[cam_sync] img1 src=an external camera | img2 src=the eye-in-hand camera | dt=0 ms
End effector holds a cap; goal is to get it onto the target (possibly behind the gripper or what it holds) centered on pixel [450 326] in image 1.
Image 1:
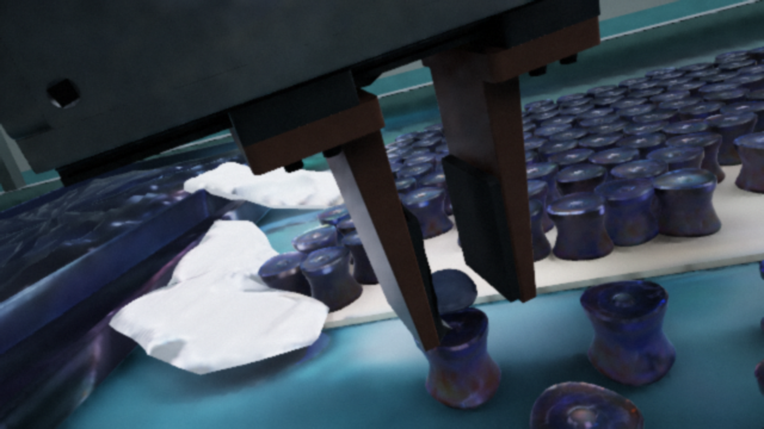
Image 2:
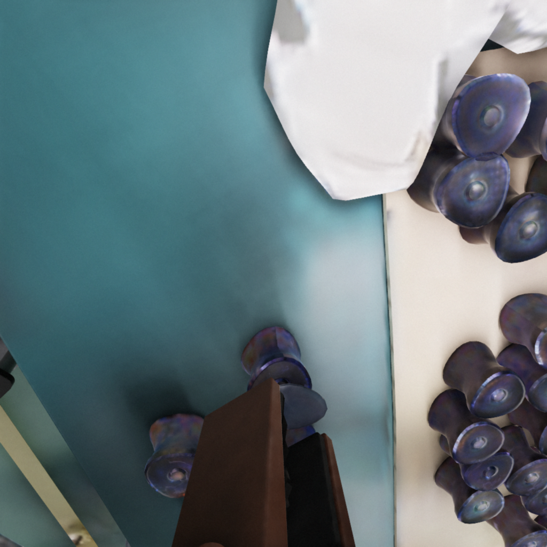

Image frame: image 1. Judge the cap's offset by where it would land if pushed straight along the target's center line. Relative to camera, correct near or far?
Near
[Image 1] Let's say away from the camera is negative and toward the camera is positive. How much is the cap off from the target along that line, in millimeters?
-2.7 mm
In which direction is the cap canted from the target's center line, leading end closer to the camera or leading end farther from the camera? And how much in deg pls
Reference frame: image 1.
farther, 12 deg
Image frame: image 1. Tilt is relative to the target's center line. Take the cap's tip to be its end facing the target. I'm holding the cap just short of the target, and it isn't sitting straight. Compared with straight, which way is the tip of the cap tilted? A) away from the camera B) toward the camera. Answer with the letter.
A
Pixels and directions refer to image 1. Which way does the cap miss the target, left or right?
right
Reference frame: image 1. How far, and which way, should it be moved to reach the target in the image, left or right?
0.6 mm left
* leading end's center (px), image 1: (444, 293)
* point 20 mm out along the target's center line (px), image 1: (435, 266)
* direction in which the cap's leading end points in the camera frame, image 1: [0.22, 0.84, 0.50]
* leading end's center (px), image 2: (294, 405)
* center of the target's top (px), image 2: (280, 387)
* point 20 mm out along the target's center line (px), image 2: (292, 430)
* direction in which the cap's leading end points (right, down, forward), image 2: [0.03, -0.49, 0.87]
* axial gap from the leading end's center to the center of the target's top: 9.8 mm
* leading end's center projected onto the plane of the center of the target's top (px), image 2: (288, 386)
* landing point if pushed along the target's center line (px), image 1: (451, 321)
